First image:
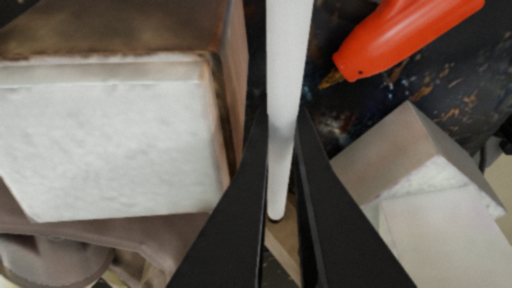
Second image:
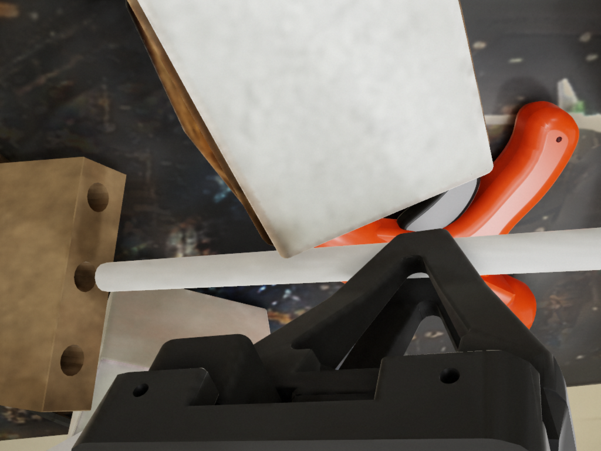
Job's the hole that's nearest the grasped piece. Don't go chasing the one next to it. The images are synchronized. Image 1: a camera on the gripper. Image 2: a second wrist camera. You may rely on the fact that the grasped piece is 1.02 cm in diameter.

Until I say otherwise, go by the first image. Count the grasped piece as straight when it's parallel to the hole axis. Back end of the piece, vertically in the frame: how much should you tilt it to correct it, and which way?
3°, down

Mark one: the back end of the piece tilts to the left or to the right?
left

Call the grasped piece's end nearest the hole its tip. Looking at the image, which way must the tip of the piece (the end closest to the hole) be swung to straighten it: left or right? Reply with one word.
left

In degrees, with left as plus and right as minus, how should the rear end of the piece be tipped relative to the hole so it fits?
-3°
